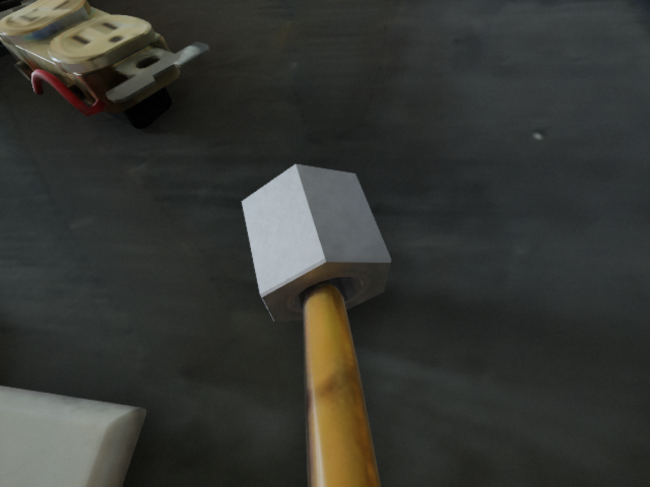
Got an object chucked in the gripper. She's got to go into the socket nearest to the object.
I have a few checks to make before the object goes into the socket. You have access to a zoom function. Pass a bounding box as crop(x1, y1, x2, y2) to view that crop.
crop(230, 200, 480, 450)
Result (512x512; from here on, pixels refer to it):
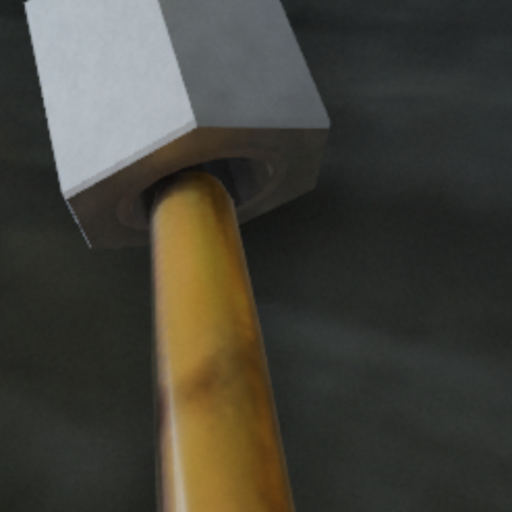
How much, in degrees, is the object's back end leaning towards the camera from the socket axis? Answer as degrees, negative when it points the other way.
+18.7
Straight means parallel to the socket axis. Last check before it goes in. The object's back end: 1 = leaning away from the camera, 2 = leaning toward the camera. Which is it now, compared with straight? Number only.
2
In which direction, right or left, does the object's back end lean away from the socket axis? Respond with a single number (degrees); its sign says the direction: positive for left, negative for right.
+7.4
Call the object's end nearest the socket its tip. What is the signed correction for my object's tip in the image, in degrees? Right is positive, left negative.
-7.4°
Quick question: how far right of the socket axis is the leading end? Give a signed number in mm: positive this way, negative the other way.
-1.2
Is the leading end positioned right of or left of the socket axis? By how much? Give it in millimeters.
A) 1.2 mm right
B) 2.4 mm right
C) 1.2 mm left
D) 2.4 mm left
C
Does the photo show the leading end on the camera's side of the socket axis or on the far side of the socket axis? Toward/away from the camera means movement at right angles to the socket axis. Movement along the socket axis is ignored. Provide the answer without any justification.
Camera's side
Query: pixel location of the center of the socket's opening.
(203, 193)
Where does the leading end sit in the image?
(190, 194)
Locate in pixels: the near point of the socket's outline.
(195, 163)
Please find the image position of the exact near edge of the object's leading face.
(184, 167)
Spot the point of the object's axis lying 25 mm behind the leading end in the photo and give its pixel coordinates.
(221, 476)
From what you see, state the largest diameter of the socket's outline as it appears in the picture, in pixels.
146 px
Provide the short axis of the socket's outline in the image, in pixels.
55 px
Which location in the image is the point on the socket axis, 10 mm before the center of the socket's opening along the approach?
(232, 291)
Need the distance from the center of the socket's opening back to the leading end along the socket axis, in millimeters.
1.3 mm
